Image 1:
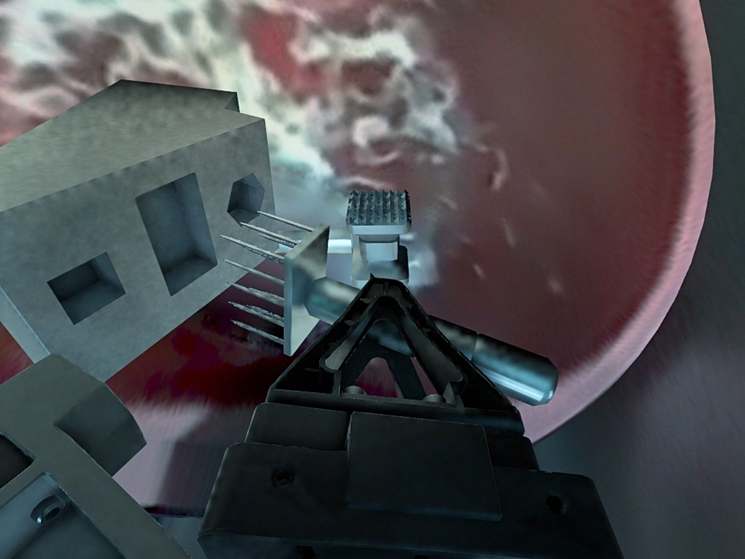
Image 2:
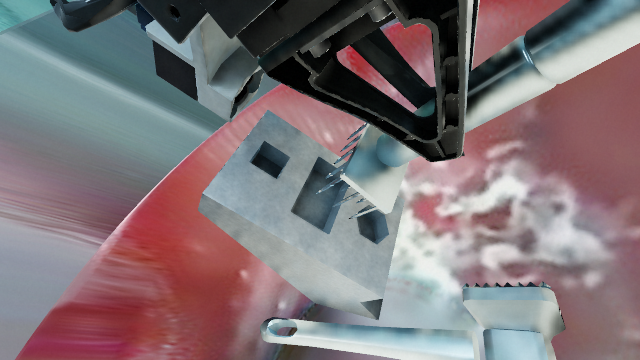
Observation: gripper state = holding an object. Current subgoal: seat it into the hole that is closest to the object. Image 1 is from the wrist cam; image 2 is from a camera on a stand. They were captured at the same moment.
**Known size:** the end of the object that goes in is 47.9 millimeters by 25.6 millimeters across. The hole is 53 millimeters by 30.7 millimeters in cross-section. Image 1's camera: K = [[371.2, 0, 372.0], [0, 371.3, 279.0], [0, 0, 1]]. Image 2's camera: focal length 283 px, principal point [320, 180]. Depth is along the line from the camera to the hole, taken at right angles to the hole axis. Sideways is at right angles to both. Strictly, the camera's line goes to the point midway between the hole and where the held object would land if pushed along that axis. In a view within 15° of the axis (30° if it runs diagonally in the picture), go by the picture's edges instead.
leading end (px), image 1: [243, 267]
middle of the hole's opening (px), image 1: [182, 236]
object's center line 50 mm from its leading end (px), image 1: [343, 306]
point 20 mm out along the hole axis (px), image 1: [214, 249]
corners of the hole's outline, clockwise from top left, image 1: [133, 197], [195, 171], [218, 264], [170, 297]
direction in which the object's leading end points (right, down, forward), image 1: [-0.92, -0.33, 0.21]
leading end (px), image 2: [347, 176]
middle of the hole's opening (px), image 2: [323, 192]
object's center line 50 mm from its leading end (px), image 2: [408, 139]
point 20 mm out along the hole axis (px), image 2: [337, 180]
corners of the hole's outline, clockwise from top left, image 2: [318, 156], [351, 177], [329, 235], [290, 211]
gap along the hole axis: 35.0 mm
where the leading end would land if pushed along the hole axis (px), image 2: [322, 198]
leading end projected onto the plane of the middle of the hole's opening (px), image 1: [186, 244]
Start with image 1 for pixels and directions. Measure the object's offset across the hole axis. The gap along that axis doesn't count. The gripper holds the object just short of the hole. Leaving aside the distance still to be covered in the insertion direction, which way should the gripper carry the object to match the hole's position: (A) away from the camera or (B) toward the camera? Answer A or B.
B
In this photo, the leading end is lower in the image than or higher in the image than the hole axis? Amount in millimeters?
lower, 2.6 mm
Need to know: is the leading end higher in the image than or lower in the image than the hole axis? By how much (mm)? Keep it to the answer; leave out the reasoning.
lower, 2.6 mm
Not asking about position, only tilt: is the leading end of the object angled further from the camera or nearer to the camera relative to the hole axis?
nearer
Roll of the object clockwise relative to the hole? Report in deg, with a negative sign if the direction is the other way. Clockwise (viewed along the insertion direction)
3
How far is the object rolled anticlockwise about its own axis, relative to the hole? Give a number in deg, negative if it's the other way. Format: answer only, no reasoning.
-3
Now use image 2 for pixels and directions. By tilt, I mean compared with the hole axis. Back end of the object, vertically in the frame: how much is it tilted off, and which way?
6°, down
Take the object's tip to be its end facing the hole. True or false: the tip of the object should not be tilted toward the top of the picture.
True
